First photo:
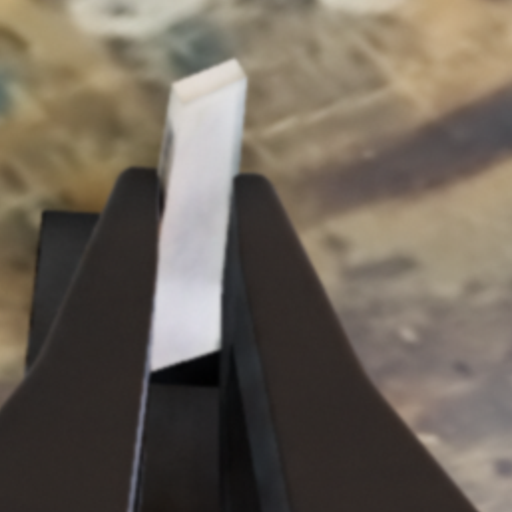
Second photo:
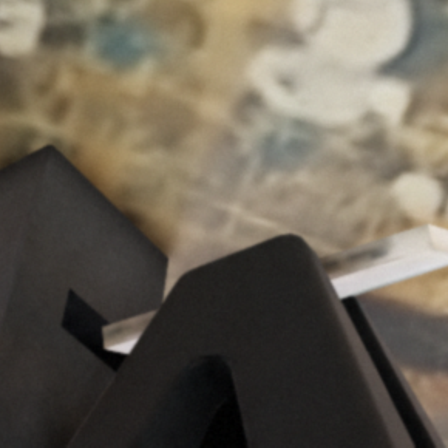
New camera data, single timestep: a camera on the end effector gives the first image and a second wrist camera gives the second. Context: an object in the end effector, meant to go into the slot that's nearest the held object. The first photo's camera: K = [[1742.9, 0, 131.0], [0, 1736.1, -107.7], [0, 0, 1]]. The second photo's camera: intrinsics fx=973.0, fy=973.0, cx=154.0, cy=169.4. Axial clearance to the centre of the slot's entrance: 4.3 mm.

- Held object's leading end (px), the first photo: (175, 353)
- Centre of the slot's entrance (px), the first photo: (168, 362)
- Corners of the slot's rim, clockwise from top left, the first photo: (108, 337), (229, 344), (230, 388), (105, 380)
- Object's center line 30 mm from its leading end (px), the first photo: (201, 139)
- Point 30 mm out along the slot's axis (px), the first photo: (187, 146)
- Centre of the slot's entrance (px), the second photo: (100, 336)
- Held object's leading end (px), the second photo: (129, 344)
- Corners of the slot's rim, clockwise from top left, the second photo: (69, 287), (136, 346), (130, 384), (60, 326)
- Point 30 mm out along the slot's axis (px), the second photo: (332, 246)
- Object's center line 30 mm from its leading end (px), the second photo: (377, 264)
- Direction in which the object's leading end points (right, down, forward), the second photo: [-0.80, 0.34, 0.50]
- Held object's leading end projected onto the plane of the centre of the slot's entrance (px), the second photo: (99, 355)
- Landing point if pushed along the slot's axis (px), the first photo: (172, 382)
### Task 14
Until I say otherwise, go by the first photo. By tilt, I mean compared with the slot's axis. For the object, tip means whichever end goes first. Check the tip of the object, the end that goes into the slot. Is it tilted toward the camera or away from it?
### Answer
Away from it
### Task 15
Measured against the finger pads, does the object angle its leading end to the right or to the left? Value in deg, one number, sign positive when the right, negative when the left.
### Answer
-1
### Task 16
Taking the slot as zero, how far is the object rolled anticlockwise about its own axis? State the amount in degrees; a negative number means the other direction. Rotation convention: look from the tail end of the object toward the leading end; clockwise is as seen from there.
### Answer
25
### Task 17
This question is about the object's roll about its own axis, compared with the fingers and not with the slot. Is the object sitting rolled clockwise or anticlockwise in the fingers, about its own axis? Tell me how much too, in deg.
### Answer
Anticlockwise, 24 degrees
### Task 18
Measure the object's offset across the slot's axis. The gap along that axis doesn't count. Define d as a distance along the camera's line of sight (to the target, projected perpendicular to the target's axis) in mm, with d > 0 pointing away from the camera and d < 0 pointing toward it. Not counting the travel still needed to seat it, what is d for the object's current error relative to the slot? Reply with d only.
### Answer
-2
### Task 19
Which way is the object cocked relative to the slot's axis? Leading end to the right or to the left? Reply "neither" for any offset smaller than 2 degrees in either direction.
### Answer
neither
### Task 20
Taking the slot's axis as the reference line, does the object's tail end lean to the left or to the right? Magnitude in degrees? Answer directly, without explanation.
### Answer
Right, 1 degree
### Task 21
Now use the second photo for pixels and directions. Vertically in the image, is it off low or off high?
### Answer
Low
